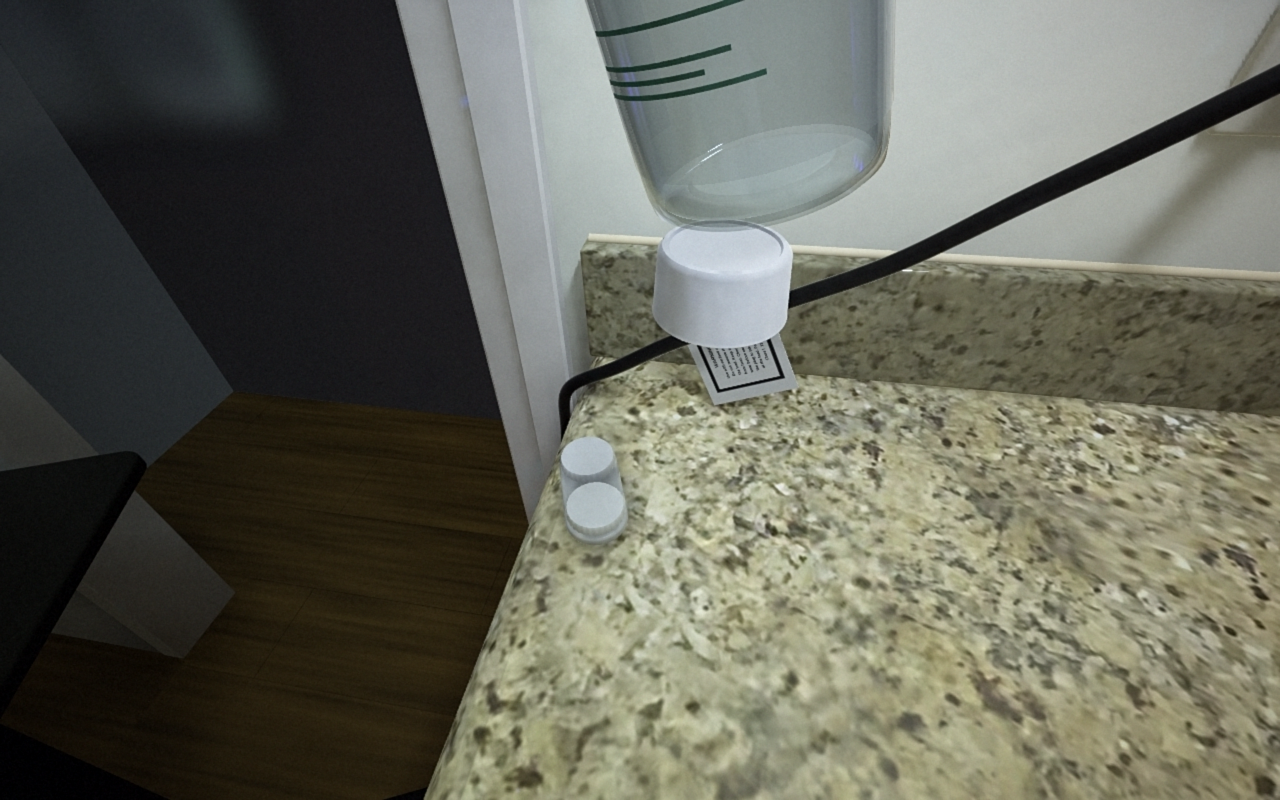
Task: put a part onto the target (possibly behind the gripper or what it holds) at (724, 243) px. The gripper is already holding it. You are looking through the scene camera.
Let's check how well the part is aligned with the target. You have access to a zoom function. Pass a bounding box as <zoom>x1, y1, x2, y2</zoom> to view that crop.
<zoom>650, 0, 1020, 370</zoom>
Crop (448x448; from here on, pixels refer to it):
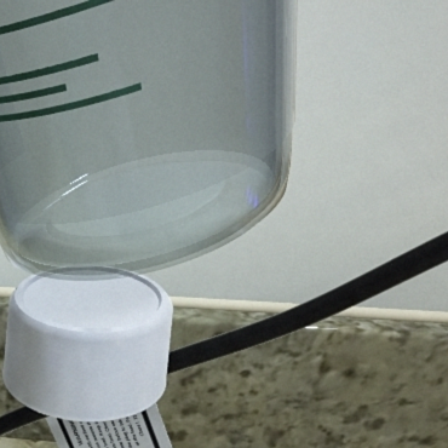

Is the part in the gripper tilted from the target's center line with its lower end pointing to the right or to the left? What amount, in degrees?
right, 15.4°

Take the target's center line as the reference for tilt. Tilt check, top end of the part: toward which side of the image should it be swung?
Right

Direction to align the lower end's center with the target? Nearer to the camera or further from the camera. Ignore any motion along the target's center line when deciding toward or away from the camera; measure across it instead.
nearer

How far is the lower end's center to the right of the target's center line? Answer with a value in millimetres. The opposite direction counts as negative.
7.5

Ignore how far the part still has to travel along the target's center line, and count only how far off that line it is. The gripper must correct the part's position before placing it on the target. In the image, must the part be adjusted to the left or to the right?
To the left

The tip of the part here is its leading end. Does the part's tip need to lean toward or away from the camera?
It needs to lean toward the camera.

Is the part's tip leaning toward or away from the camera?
It's leaning away from the camera.

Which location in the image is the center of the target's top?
[90, 294]

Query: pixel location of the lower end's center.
[136, 215]

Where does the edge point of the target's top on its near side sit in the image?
[84, 333]

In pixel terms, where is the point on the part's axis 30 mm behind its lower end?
[111, 43]

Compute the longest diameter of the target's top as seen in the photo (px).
160 px

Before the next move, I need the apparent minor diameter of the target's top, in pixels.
70 px

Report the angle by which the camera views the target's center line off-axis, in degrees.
65.0°

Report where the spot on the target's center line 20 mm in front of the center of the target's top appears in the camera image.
[99, 194]

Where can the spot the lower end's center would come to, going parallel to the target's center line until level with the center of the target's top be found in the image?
[127, 284]
